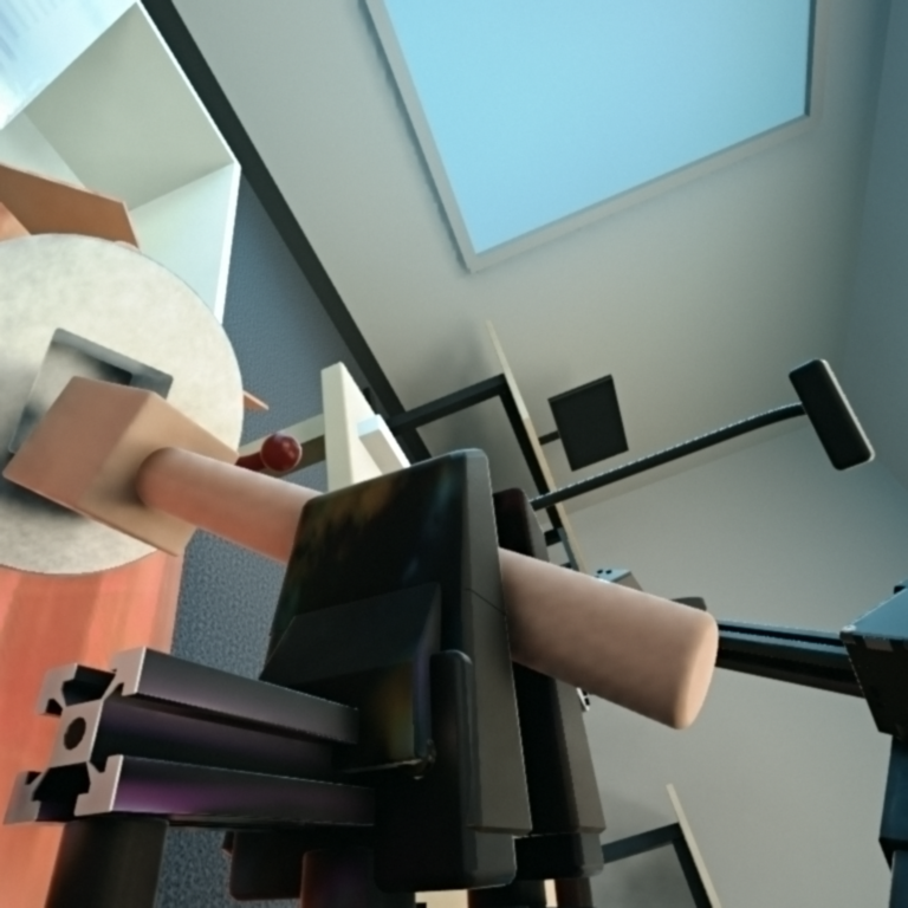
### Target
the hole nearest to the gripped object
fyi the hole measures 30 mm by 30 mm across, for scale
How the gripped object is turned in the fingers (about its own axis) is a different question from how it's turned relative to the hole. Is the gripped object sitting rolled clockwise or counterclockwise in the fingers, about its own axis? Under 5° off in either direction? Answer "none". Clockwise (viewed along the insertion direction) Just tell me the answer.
none

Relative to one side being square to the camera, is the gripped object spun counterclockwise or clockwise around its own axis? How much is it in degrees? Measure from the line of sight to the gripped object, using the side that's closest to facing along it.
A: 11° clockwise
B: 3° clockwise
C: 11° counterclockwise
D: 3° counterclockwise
A
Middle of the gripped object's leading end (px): (88, 451)
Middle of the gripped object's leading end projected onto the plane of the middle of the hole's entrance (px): (81, 450)

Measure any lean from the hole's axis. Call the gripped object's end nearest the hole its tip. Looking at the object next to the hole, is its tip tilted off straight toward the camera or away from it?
Its tip is tilted off toward the camera.

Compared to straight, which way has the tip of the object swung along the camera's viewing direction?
Toward the camera

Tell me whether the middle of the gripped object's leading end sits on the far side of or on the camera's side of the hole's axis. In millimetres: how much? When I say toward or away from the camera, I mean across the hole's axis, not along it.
Camera's side, 1 mm
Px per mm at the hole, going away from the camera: 4.3
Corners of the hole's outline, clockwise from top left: (56, 326), (174, 376), (135, 485), (6, 451)

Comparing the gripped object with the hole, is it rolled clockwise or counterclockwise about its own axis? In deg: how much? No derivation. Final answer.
Clockwise, 13°

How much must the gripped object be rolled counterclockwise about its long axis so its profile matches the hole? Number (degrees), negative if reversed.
13

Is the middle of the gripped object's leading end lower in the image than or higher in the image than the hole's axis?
Lower

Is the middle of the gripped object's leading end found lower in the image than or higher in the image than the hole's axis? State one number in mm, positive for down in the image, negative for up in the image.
10

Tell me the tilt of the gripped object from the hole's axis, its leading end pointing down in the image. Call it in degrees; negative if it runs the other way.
-2
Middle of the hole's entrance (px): (98, 410)
